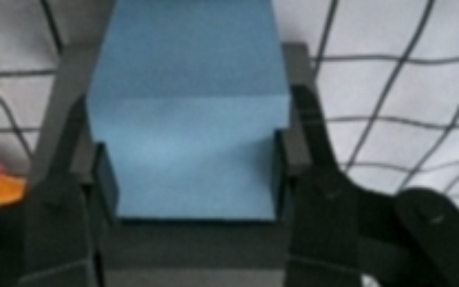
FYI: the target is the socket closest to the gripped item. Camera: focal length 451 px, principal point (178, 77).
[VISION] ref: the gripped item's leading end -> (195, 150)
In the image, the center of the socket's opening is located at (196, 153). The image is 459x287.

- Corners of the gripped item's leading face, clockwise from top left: (130, 98), (266, 98), (282, 220), (107, 217)
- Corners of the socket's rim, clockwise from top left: (129, 94), (263, 95), (280, 227), (113, 225)
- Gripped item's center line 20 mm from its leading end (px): (193, 107)
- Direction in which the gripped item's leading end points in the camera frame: [0.06, 0.76, 0.65]
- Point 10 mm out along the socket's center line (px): (196, 137)
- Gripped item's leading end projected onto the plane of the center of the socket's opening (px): (195, 160)
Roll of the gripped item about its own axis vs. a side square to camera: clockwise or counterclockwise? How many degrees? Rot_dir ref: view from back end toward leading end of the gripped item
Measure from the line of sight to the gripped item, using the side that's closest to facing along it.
4 degrees clockwise
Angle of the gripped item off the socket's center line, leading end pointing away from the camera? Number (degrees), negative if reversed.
-8
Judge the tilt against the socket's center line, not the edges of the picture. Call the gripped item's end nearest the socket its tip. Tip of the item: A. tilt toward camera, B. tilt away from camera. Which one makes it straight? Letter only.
B
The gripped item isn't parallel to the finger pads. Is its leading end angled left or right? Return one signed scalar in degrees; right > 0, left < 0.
-1
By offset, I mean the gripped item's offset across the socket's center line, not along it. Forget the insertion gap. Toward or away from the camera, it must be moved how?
Away from the camera
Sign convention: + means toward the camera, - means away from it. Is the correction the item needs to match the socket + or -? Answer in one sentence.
The correction is -.
